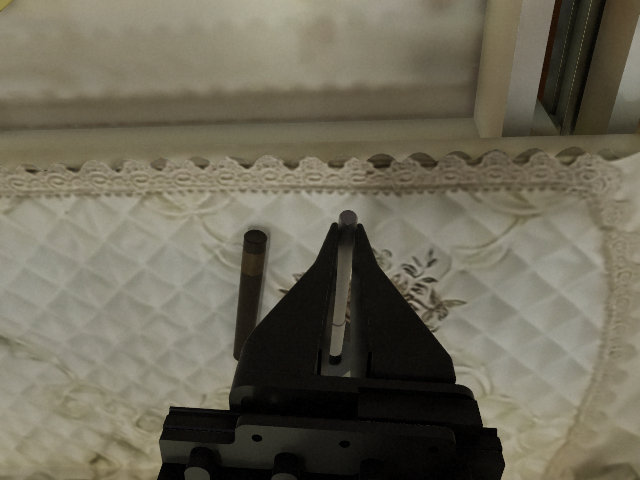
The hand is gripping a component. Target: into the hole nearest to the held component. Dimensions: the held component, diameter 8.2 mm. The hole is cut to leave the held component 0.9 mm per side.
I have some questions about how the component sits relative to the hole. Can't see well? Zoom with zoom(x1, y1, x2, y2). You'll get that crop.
zoom(280, 300, 380, 400)
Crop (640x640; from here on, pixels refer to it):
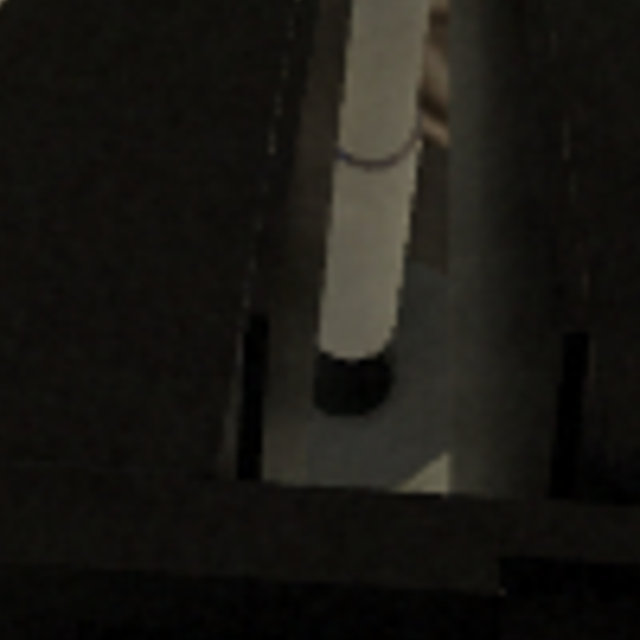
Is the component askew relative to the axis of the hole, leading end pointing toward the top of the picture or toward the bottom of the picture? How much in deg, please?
6° down
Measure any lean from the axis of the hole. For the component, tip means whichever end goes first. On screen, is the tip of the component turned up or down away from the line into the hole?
down
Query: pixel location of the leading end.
(350, 316)
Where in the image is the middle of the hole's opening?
(345, 366)
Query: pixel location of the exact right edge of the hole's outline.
(397, 366)
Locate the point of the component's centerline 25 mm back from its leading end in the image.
(360, 225)
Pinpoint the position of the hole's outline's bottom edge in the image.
(346, 418)
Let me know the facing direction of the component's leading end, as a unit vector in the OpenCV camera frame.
[-0.01, 0.49, 0.87]
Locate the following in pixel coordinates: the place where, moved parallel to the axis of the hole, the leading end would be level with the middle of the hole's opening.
(347, 362)
